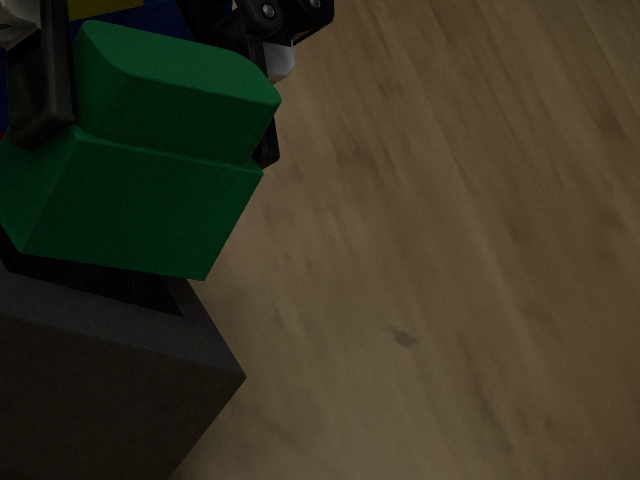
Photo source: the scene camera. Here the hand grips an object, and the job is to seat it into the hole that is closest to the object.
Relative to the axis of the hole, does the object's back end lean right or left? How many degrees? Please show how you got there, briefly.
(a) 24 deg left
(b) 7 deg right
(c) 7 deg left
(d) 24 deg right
Leading end at (92, 234)
50 mm back along its center line: (170, 87)
If it were straight, that would be at (192, 98)
The difference has a component of 23.6 px left
At about 3.69 px/mm, that's 23.6 / 3.69 = 6.4 mm
Its back end leans asin(6.4 / 50) = 7° that way, so its leading end points right
Answer: c
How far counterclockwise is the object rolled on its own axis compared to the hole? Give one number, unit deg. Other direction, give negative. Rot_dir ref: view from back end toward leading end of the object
-1
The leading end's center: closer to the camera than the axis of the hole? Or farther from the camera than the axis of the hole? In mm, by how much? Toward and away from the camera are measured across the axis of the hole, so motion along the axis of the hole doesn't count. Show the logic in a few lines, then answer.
Leading end at (92, 234), hole at (76, 257)
Gap along the axis ≈ 9.4 mm
Pushed straight in, it lands at (74, 259)
Its miss has a component of 3.4 px closer to the camera
Scale that way ≈ 1.46 px/mm
Offset = 3.4 / 1.46 = 2.3 mm
Answer: 2.3 mm closer
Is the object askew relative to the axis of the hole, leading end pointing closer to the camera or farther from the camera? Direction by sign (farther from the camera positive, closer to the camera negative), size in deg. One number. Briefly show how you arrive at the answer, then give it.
If it were straight, the object would be seen about 67° from end-on
It's seen about 65° from end-on
Its back end leans 67 - 65 = 2° closer to the camera, so its leading end points farther from the camera
Answer: 2
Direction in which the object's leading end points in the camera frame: [-0.46, 0.80, 0.39]
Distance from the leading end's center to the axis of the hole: 2.3 mm
